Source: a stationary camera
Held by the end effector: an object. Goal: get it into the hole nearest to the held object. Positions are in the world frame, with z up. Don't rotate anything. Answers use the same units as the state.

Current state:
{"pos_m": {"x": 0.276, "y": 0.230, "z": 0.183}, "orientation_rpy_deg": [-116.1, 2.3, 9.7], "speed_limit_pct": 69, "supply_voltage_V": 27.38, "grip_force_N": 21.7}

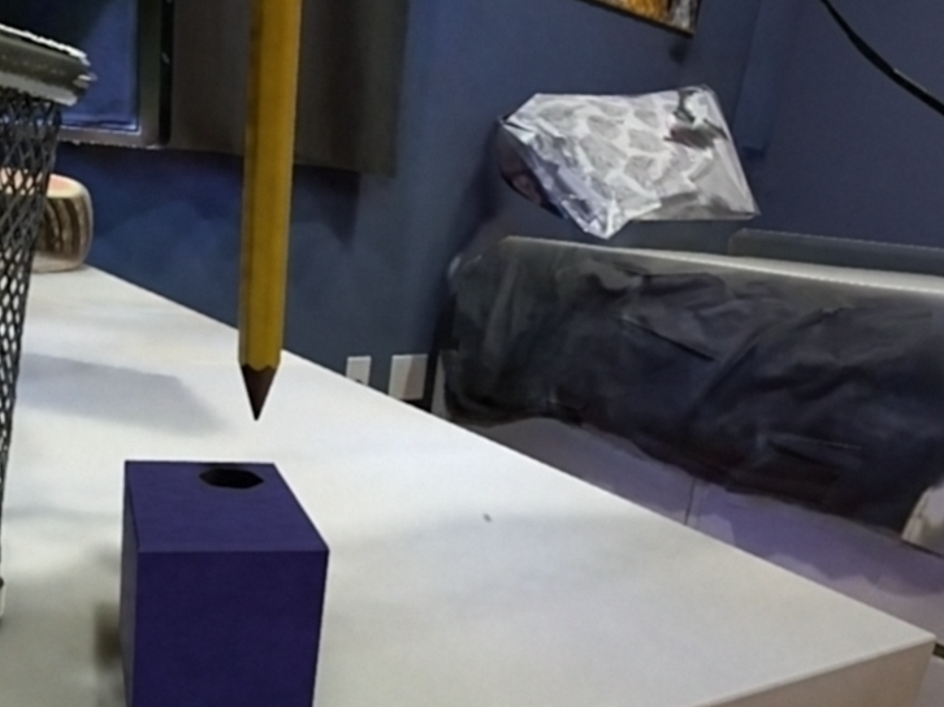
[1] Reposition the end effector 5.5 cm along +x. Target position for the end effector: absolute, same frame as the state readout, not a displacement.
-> {"x": 0.331, "y": 0.230, "z": 0.183}
